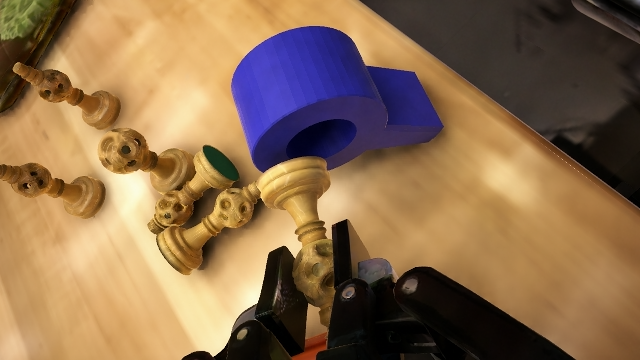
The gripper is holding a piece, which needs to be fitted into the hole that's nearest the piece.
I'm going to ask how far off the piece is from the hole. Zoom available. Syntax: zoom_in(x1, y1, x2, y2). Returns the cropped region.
zoom_in(160, 100, 420, 360)
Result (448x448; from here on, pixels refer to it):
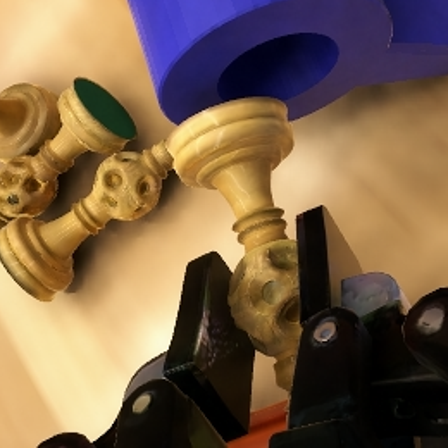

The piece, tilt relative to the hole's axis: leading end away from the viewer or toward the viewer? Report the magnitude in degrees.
toward, 3.8°

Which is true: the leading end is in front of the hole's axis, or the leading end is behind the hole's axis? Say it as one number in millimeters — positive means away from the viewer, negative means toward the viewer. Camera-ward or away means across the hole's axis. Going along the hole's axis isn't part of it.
2.1

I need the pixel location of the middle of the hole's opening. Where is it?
[278, 72]

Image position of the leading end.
[227, 128]

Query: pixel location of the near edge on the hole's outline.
[269, 39]

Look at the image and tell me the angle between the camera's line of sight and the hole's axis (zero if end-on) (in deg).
61.3°

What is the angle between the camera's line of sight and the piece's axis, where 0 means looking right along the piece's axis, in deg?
67.8°

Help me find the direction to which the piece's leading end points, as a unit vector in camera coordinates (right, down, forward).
[-0.32, -0.88, 0.35]

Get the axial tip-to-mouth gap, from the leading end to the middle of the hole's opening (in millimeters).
8.8 mm

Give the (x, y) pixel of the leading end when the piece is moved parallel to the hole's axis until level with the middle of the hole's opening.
[216, 99]

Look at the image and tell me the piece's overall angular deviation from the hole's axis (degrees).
3.8°
